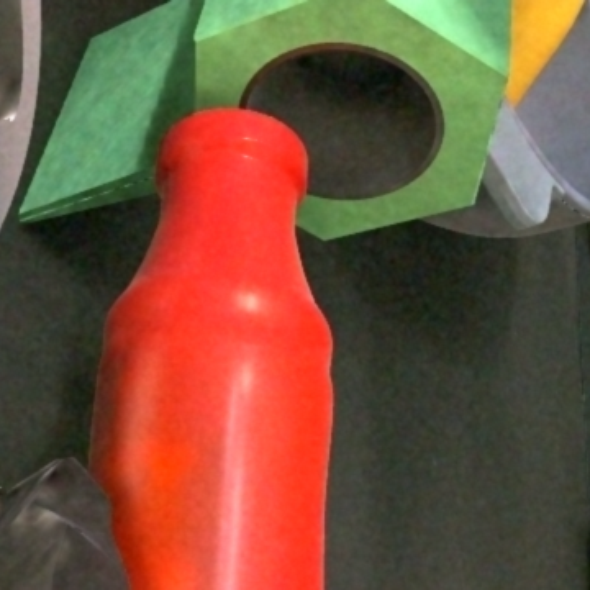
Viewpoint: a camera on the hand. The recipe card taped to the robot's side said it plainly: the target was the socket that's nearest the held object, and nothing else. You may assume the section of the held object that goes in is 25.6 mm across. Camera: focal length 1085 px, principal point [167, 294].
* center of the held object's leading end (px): [232, 153]
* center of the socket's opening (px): [338, 126]
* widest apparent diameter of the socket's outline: 191 px
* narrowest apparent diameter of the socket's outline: 145 px
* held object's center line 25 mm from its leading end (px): [220, 304]
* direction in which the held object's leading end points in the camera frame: [0.10, -0.85, 0.51]
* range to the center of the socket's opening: 16.1 cm
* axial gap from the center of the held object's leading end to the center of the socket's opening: 8.8 mm
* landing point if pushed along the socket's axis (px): [242, 112]
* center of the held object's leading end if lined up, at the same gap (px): [331, 168]
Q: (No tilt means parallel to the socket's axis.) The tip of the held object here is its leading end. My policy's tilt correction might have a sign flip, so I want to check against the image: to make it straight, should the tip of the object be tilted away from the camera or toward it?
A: The tip should be tilted away from the camera.
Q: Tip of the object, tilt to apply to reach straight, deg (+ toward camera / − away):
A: -8°
